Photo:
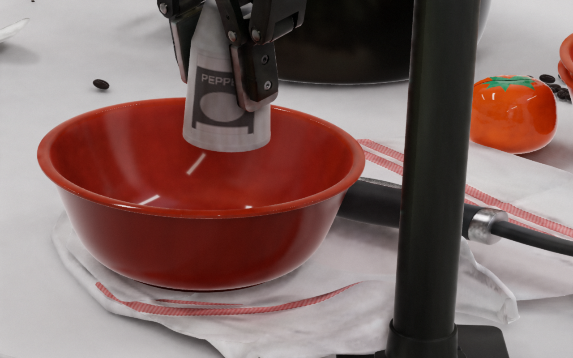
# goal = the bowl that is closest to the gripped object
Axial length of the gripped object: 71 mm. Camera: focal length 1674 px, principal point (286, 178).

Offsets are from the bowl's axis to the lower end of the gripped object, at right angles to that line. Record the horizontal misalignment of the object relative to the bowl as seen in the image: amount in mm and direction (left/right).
12 mm right
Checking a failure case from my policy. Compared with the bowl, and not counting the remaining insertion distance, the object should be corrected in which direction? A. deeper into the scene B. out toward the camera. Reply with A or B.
B
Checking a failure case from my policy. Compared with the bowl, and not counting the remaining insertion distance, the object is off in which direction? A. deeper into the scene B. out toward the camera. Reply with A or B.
A
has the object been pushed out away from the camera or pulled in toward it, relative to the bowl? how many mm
pushed out away from the camera, 10 mm
